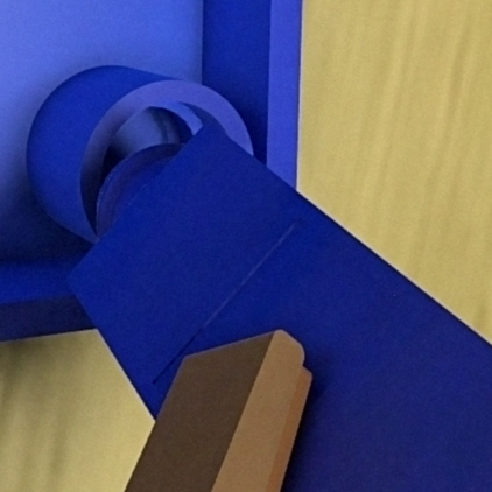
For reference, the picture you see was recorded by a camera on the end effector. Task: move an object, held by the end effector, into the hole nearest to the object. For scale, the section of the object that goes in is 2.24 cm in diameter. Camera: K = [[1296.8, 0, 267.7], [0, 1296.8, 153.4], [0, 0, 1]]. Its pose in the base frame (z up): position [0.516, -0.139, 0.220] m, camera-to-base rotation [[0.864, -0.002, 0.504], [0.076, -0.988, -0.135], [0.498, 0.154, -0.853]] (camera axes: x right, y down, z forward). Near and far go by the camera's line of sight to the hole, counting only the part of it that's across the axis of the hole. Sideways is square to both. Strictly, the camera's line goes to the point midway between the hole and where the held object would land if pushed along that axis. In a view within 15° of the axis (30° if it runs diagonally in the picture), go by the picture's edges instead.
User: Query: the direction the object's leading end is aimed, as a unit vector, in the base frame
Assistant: [0.13, 0.13, -0.98]
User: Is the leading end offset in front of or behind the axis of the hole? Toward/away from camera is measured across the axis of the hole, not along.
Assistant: in front
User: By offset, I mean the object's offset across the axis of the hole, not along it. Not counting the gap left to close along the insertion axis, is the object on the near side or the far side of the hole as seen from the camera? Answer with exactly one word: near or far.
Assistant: near
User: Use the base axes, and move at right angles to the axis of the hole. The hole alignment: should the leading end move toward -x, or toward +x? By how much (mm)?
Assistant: +x, 4 mm
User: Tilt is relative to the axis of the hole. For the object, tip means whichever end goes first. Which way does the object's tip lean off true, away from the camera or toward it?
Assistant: Away
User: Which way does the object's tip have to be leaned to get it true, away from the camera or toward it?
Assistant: Toward
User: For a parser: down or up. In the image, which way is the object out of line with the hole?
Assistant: down
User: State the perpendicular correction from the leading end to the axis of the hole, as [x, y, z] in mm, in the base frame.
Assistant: [3.9, 3.9, 0.0]
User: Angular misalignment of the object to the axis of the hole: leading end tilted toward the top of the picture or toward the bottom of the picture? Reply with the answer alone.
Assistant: up
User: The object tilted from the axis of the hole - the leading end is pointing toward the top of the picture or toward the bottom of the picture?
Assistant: up
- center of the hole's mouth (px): [170, 175]
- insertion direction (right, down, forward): [-0.50, -0.15, 0.85]
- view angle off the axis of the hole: 27.7°
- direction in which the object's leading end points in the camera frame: [-0.37, -0.28, 0.89]
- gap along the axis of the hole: 4 mm
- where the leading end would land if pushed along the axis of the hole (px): [147, 199]
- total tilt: 10.6°
